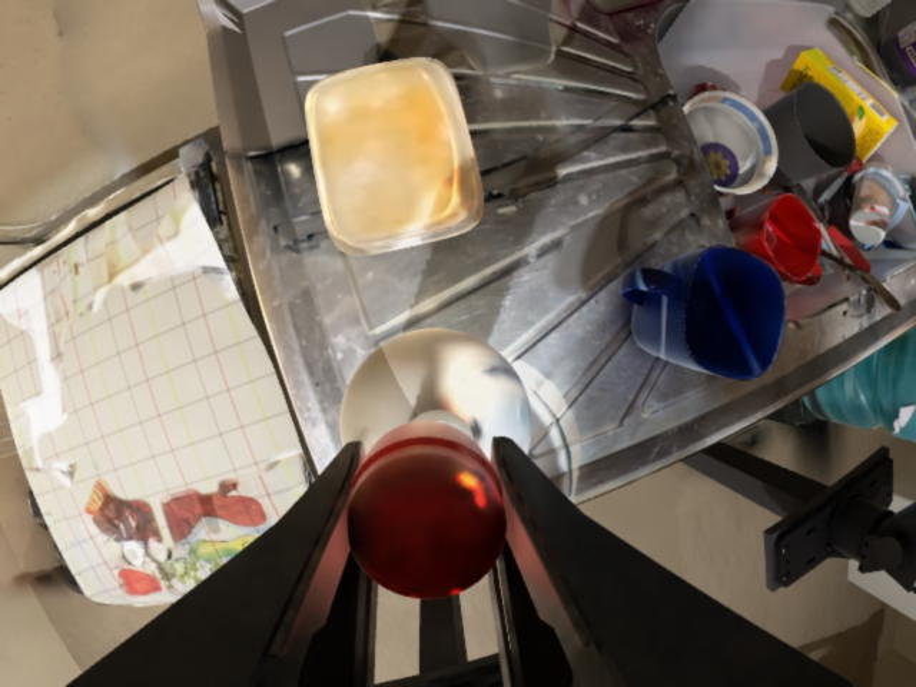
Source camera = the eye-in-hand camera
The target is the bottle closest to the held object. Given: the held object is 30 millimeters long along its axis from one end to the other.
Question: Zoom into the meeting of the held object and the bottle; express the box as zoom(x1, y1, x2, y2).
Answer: zoom(260, 360, 540, 640)
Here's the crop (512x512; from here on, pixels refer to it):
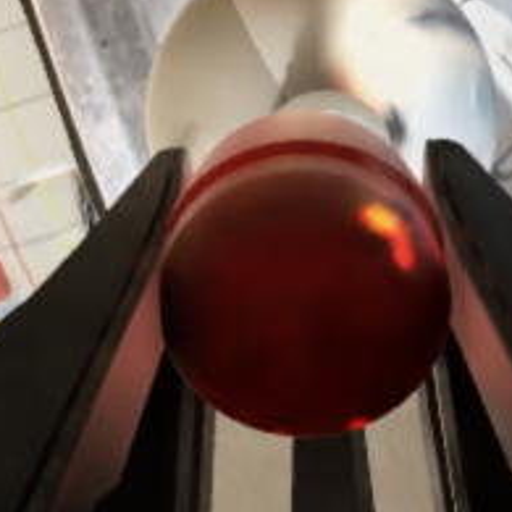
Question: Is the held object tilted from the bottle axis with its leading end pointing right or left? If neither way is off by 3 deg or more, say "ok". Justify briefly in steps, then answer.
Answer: Leading end at (304, 225)
30 mm back along its center line: (305, 319)
If it were straight, that would be at (304, 341)
The difference has a component of 1.8 px right
At about 11.94 px/mm, that's 1.8 / 11.94 = 0.2 mm
Its back end leans asin(0.2 / 30) = 0° that way
=> ok
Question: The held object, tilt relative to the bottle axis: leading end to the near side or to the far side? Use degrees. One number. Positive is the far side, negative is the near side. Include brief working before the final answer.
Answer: Leading end at (304, 225)
30 mm back along its center line: (305, 319)
If it were straight, that would be at (304, 341)
The difference has a component of 22.4 px to the near side
At about 10.41 px/mm, that's 22.4 / 10.41 = 2.2 mm
Its back end leans asin(2.2 / 30) = 4° that way, so its leading end points to the far side
=> 4
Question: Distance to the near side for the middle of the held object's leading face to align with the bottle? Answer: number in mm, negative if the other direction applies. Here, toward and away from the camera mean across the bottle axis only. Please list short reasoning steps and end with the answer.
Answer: Leading end at (304, 225), bottle at (328, 182)
Gap along the axis ≈ 28.4 mm
Pushed straight on, it lands at (304, 162)
Its miss has a component of 20.9 px to the near side
Scale that way ≈ 6.39 px/mm
Offset = 20.9 / 6.39 = 3.3 mm
=> -3.3
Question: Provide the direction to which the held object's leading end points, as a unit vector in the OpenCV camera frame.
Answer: [-0.07, 0.03, 1.00]
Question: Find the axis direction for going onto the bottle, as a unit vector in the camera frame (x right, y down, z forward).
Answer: [-0.06, -0.04, 1.00]
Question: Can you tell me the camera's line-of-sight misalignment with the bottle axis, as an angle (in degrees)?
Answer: 17 deg
